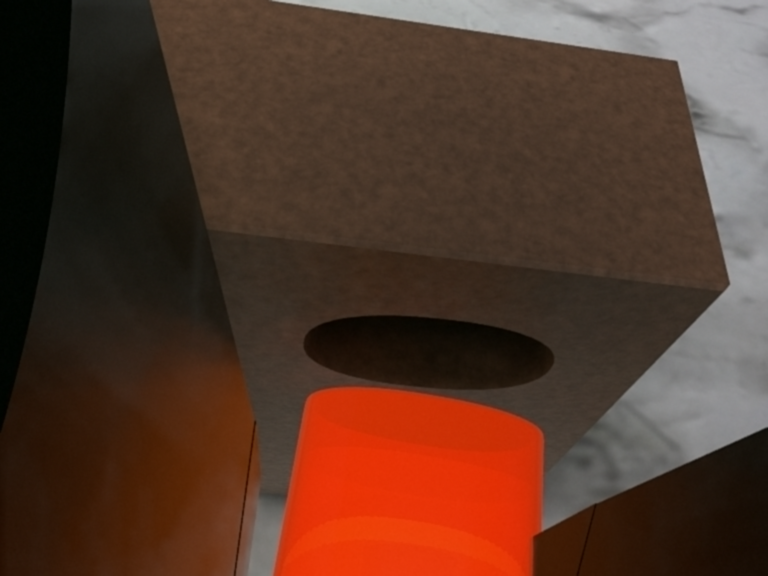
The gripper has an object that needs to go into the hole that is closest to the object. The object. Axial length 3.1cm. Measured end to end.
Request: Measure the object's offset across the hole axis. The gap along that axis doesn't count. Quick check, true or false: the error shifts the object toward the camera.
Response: False
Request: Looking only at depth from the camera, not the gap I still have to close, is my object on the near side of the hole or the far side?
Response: It's on the far side.
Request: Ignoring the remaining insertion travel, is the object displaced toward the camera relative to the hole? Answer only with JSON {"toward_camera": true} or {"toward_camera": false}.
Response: {"toward_camera": false}
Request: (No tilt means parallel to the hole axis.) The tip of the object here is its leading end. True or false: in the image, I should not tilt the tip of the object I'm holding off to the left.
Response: False
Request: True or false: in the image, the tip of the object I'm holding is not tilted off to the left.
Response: True
